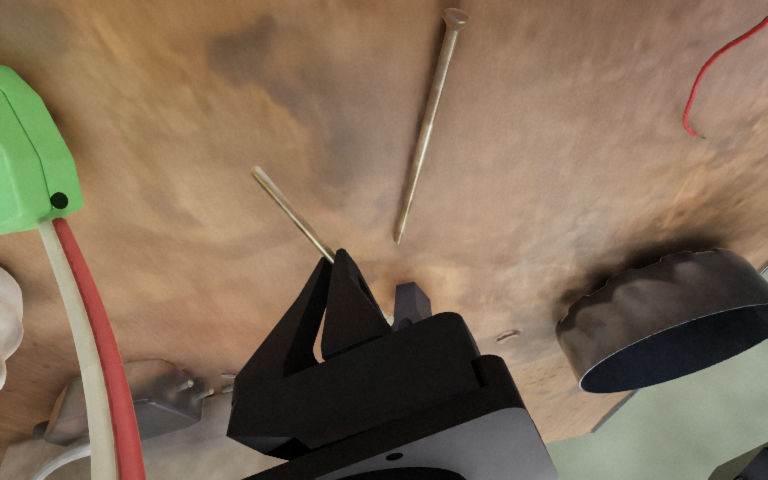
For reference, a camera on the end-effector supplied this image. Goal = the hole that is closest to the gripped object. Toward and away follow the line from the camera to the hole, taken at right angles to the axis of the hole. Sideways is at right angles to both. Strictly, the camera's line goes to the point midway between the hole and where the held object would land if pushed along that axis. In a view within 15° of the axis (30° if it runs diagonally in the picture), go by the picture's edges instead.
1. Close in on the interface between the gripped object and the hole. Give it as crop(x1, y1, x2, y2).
crop(330, 280, 430, 380)
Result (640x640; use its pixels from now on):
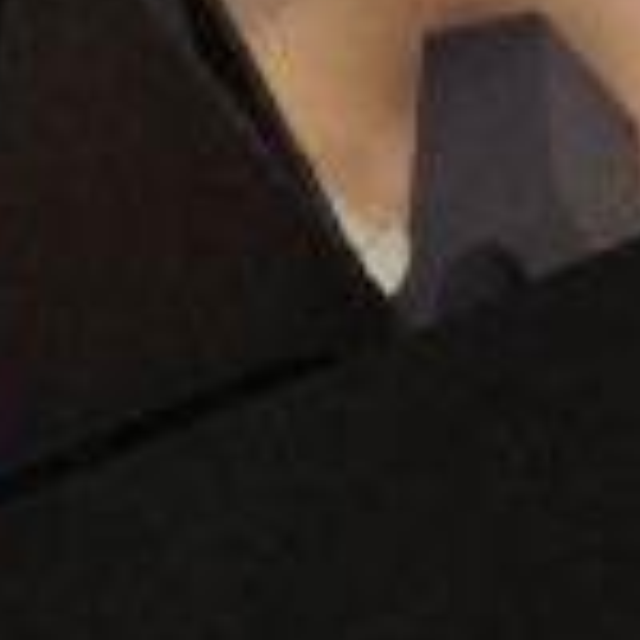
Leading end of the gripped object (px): [369, 262]
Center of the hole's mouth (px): [481, 293]
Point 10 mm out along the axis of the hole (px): [436, 253]
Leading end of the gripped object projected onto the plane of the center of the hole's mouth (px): [418, 304]

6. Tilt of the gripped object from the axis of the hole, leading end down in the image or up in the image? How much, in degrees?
Can't tell exactly from this view: probably between 0 deg and 29 deg down. A closer look or another angle would help.

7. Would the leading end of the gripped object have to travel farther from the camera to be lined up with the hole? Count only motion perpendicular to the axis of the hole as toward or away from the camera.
No

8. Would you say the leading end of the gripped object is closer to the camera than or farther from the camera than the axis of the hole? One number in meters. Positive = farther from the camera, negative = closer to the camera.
+0.0045

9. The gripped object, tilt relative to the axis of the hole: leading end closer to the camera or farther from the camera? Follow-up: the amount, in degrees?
Can't tell exactly from this view: probably between 7 deg closer and 22 deg farther. I'd look again from closer, or from another side.
